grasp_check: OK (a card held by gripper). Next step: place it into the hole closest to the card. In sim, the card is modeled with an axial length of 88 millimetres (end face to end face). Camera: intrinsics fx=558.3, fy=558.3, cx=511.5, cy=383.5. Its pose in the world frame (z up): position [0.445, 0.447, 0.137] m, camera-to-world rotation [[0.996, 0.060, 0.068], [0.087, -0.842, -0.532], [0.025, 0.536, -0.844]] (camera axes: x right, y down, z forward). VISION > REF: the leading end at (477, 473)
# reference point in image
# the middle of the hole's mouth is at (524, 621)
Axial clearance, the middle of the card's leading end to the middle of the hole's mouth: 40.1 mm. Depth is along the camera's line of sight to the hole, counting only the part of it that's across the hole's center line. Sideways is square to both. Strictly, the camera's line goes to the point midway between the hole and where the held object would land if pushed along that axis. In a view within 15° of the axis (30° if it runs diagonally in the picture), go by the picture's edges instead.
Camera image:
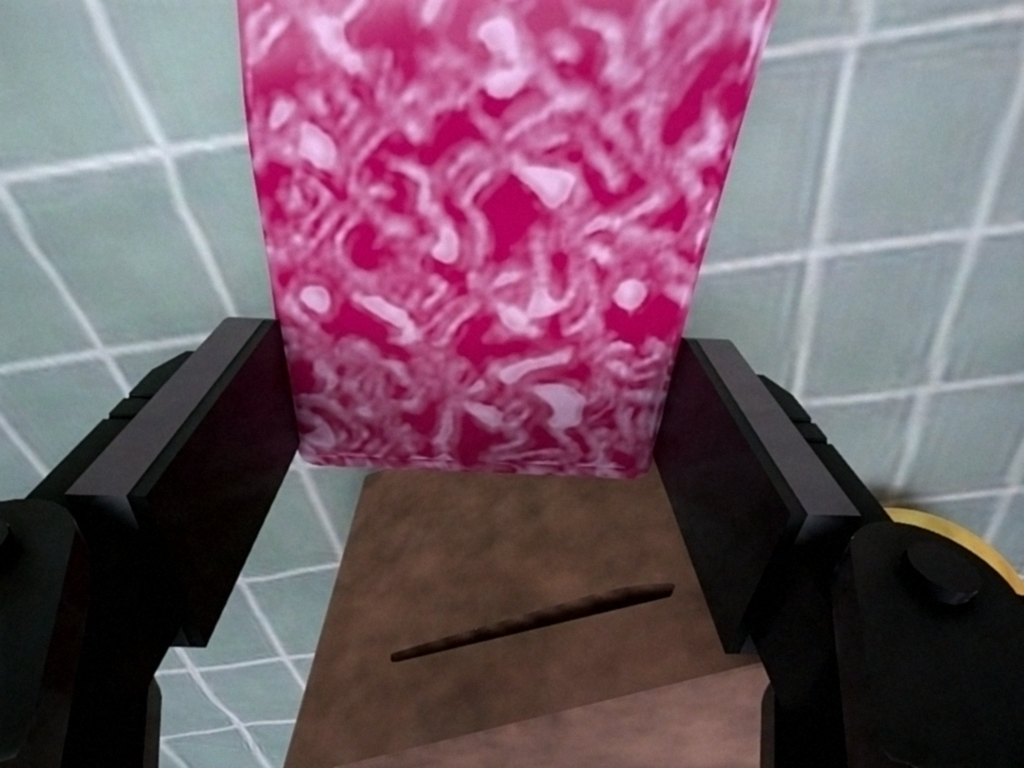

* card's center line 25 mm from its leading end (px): (488, 339)
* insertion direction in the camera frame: [0.37, 0.78, 0.51]
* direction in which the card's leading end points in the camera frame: [-0.10, 0.84, 0.53]
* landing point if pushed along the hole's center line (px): (557, 611)
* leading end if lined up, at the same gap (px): (438, 486)

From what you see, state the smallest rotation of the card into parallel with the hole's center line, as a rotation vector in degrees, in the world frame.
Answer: [0, 0, 27]

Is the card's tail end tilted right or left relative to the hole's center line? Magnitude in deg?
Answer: 25° right

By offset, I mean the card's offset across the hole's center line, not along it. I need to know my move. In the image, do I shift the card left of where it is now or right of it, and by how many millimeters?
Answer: Left of it, 7 mm

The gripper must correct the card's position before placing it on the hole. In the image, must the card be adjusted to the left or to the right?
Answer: To the left

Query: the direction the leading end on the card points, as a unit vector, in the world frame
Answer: [-0.01, -1.00, 0.01]

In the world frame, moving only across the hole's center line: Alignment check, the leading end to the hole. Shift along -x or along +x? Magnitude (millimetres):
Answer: 6 mm -x
